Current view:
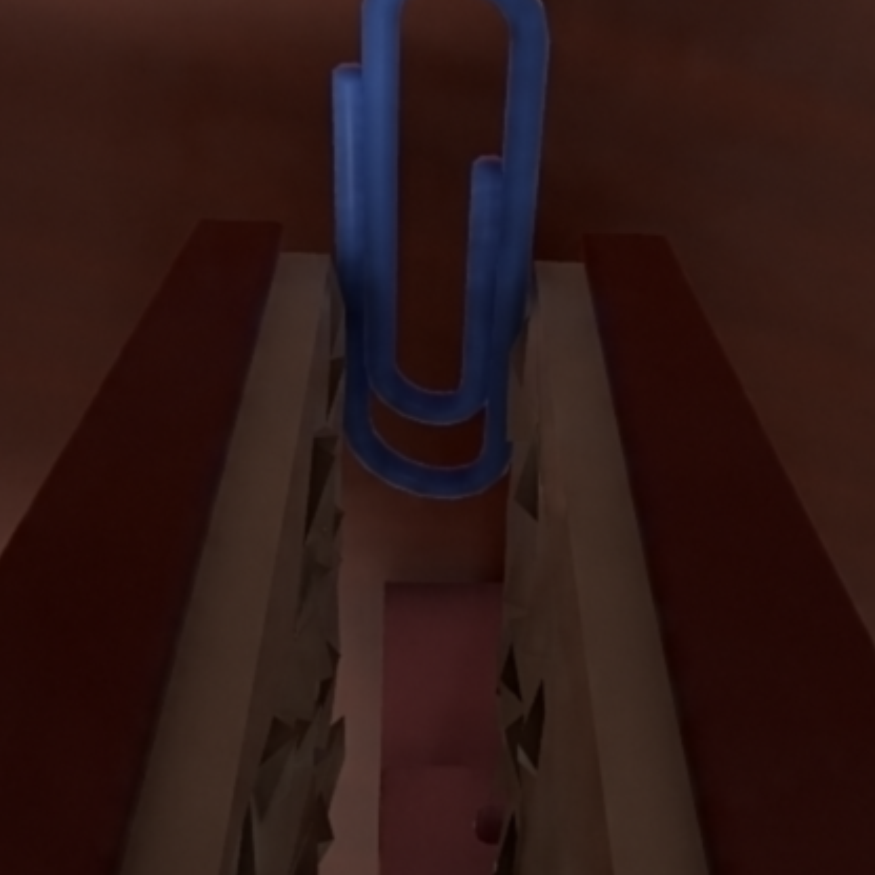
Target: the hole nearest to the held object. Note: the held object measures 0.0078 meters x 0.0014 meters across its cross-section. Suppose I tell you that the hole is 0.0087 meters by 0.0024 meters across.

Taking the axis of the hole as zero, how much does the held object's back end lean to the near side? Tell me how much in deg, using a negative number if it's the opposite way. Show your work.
If it were straight, the held object would be seen about 36° from end-on
It's seen about 40° from end-on
Its back end leans 40 - 36 = 4° to the far side, so its leading end points to the near side
Answer: -4

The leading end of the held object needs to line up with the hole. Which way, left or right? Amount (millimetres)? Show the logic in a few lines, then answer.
Leading end at (424, 491), hole at (550, 824)
Gap along the axis ≈ 29.7 mm
Pushed straight in, it lands at (406, 795)
Its miss has a component of 146.3 px left
Scale that way ≈ 17.52 px/mm
Offset = 146.3 / 17.52 = 8.4 mm
Answer: Right, 8.4 mm

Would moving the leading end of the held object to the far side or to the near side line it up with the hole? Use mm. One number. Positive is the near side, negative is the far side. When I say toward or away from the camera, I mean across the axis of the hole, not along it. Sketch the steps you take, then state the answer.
Leading end at (424, 491), hole at (550, 824)
Gap along the axis ≈ 29.7 mm
Pushed straight in, it lands at (406, 795)
Its miss has a component of 9.6 px to the far side
Scale that way ≈ 16.57 px/mm
Offset = 9.6 / 16.57 = 0.6 mm
Answer: 0.6

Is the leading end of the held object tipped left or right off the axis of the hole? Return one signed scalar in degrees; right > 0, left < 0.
1

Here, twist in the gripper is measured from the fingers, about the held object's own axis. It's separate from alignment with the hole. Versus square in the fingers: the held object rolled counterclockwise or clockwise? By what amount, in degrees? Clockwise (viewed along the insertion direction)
Clockwise, 14 deg

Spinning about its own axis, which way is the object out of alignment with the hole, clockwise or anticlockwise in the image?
It's out clockwise.
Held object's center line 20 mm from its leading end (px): (436, 135)
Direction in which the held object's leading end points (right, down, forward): [-0.06, 0.73, 0.68]
